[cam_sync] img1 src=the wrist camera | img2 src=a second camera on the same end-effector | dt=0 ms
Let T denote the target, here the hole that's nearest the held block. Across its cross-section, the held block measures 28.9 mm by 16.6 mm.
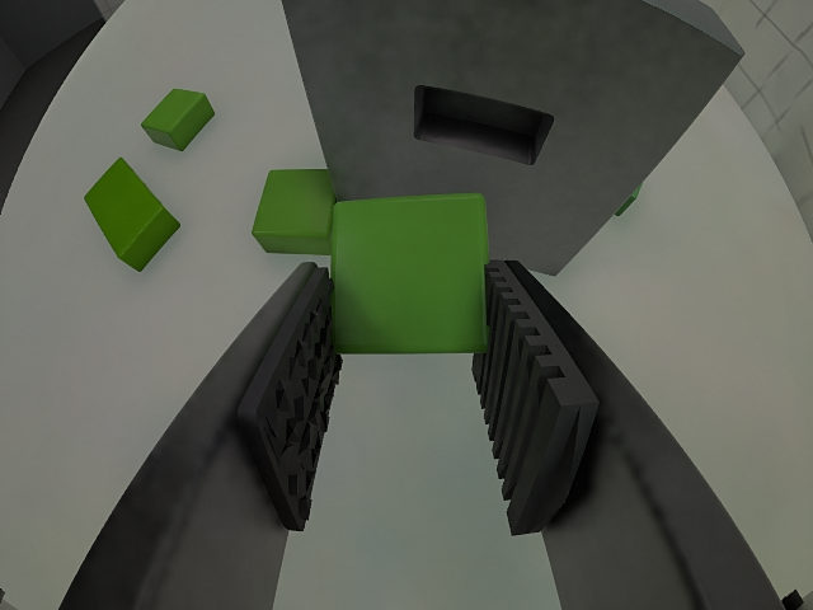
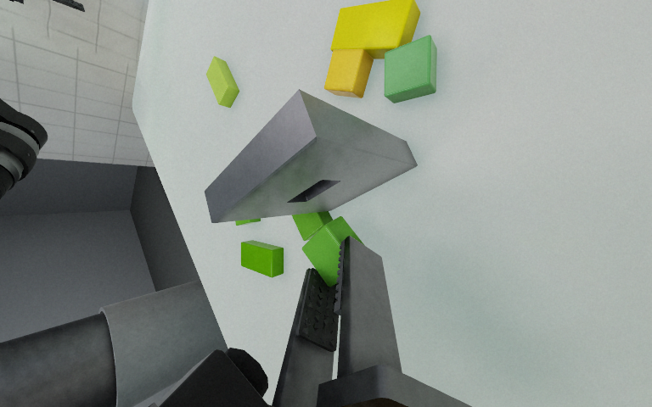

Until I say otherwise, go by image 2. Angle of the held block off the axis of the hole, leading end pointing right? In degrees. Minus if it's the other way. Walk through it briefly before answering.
Leading end at [320, 232]
10 mm back along its center line: [330, 245]
If it were straight, that would be at [326, 248]
The difference has a component of 5.3 px right
At about 1.71 px/mm, that's 5.3 / 1.71 = 3.1 mm
Its tail end leans asin(3.1 / 10) = 18° that way, so its leading end points left
So: -18
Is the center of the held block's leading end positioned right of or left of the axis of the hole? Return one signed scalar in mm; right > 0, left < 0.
-3.6
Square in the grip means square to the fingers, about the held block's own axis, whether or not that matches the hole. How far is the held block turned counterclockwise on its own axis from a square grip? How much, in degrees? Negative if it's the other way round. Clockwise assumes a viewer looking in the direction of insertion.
8
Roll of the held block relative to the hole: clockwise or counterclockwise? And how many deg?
7 degrees counterclockwise
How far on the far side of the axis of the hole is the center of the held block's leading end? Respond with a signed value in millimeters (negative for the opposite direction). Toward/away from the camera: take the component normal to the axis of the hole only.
11.3
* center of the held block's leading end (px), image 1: [411, 209]
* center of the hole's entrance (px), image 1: [479, 126]
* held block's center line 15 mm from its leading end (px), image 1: [412, 281]
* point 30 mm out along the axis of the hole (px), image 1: [456, 241]
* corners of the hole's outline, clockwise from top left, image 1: [414, 84], [556, 116], [533, 166], [413, 139]
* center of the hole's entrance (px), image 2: [313, 191]
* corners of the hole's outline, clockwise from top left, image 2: [286, 202], [321, 179], [341, 180], [306, 201]
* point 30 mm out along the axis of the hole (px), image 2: [330, 242]
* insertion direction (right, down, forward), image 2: [-0.33, -0.92, 0.22]
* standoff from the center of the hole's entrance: 21.7 mm
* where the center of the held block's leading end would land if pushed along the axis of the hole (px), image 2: [309, 198]
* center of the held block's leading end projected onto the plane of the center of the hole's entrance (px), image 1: [433, 136]
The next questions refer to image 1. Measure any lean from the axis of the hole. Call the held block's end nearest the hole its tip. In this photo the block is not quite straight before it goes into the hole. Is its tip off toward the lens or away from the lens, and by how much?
Toward the lens, 10°
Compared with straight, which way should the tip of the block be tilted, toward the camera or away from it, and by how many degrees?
Away from the camera, 10°
